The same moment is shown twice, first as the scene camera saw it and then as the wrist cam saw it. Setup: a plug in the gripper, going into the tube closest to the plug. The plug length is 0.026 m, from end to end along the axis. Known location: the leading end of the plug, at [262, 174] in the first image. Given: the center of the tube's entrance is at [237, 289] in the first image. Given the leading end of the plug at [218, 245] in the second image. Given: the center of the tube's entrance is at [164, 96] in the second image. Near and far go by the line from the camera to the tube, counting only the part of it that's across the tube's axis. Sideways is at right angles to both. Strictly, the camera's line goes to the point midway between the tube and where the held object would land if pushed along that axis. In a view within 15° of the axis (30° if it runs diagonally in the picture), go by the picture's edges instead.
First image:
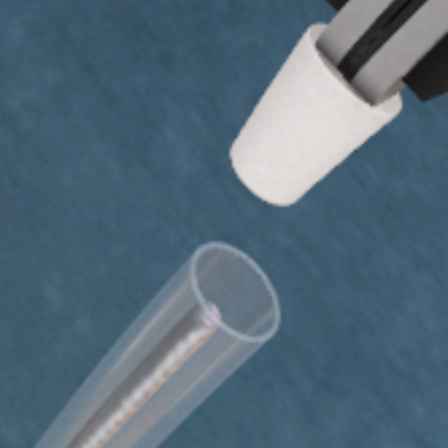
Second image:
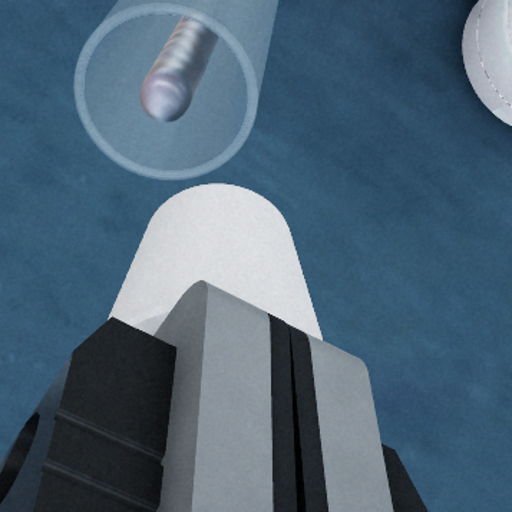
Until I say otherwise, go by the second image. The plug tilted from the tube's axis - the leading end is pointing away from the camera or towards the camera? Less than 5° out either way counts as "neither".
neither

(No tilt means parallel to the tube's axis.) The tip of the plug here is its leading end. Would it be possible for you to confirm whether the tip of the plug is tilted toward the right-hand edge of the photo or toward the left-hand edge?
It is tilted toward the left-hand edge.

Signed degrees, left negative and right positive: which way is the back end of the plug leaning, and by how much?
+4.5°

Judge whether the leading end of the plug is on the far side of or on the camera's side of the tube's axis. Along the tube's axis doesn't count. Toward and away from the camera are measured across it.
far side

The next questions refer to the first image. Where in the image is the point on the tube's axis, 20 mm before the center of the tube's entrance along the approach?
[305, 223]

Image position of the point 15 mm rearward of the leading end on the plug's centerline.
[314, 113]

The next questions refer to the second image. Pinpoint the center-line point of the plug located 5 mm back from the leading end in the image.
[217, 272]

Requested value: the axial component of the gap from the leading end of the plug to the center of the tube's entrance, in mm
17.0 mm

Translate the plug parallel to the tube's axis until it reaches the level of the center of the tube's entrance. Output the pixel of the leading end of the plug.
[232, 179]

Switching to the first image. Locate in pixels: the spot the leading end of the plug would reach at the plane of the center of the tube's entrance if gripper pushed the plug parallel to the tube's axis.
[207, 232]
